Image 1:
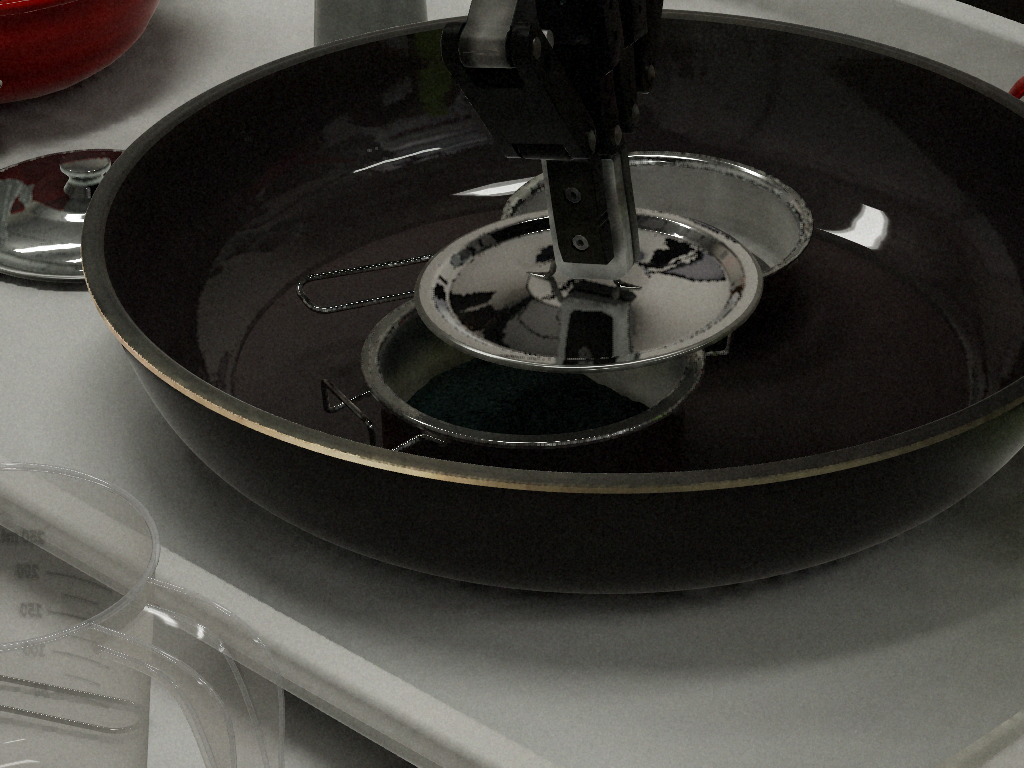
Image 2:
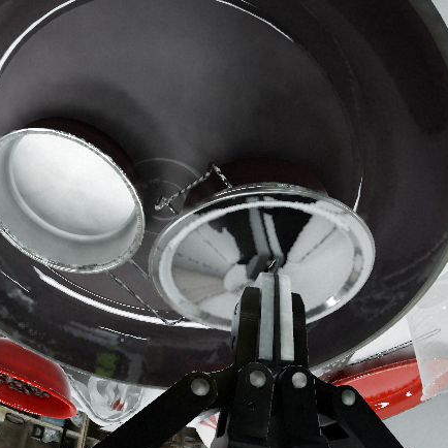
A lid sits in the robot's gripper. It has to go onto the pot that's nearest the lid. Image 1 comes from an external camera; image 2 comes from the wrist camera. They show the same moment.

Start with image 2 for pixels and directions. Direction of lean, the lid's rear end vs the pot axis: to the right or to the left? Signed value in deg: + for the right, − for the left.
-1
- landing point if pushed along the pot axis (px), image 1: (588, 354)
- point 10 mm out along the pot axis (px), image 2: (263, 279)
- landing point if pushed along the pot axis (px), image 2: (259, 242)
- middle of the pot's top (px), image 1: (532, 354)
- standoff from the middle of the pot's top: 20.1 mm

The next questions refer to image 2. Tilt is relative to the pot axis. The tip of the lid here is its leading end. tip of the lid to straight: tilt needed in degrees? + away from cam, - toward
+2°

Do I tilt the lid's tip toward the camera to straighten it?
No.
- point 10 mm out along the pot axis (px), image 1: (532, 323)

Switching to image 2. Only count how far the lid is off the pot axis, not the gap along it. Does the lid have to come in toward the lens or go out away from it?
out
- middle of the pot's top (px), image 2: (261, 264)
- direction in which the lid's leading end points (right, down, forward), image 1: [0.05, 0.87, 0.49]
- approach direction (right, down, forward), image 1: [0.01, 0.87, 0.50]
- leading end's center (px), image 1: (588, 293)
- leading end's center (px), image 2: (263, 274)
